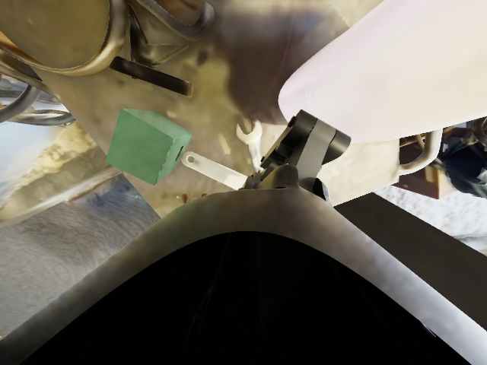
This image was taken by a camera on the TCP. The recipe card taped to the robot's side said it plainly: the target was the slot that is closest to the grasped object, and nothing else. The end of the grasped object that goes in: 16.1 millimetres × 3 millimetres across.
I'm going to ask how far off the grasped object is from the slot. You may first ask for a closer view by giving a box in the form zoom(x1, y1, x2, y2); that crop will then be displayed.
zoom(140, 100, 240, 200)
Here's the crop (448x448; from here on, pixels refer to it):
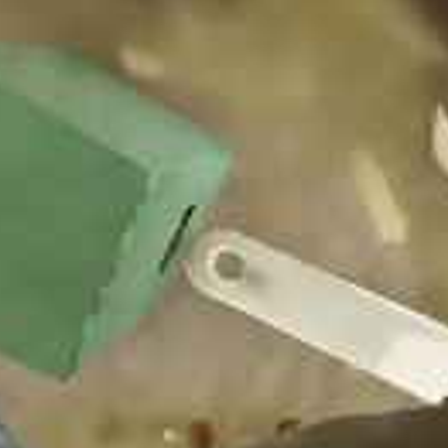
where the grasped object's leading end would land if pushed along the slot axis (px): x=180, y=242
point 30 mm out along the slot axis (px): x=302, y=313
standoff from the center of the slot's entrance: 1.3 mm
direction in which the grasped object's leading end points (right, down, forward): [-0.88, -0.41, -0.23]
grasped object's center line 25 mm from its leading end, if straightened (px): x=288, y=303
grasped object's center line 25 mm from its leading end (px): x=292, y=295
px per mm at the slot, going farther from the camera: 1.1
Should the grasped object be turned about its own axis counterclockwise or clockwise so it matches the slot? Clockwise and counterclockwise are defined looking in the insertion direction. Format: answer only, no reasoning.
counterclockwise
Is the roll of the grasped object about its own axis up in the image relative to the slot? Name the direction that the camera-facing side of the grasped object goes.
yes
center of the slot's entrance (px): x=174, y=242
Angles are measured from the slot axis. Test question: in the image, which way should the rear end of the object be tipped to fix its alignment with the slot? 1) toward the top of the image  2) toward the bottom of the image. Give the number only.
2
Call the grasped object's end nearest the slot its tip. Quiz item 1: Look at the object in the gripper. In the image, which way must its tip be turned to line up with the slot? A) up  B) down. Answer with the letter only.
A
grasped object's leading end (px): x=185, y=245
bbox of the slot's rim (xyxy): [152, 203, 196, 281]
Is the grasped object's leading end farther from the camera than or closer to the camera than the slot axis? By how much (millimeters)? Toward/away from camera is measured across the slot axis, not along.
Unclear from this view: somewhere between 2.0 mm farther and 16.0 mm farther. I'd look again from closer, or from another side.
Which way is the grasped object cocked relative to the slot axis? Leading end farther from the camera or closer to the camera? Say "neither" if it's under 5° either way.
neither
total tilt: 4°
